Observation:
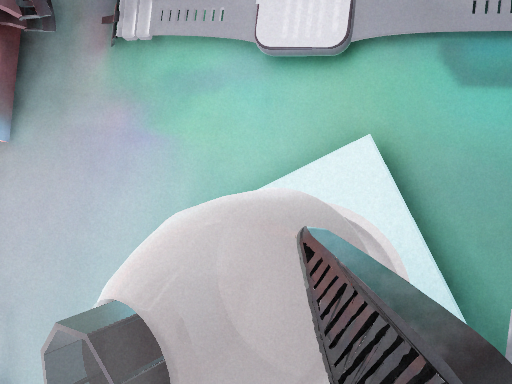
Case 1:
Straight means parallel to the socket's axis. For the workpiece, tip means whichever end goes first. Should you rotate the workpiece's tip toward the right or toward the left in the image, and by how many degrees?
Toward the left, 20°
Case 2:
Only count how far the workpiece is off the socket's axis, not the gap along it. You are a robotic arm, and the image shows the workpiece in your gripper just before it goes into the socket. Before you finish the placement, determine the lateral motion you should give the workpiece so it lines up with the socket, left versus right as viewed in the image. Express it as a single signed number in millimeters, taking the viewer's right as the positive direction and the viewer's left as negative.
+3 mm
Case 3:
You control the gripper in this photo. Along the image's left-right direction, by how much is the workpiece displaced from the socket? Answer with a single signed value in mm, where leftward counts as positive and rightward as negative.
+3 mm
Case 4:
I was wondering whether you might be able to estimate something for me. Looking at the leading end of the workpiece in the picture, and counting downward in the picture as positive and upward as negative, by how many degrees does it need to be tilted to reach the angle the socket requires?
+10°
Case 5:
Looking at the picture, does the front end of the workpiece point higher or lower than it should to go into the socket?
higher
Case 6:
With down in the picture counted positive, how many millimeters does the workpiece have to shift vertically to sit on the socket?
8 mm
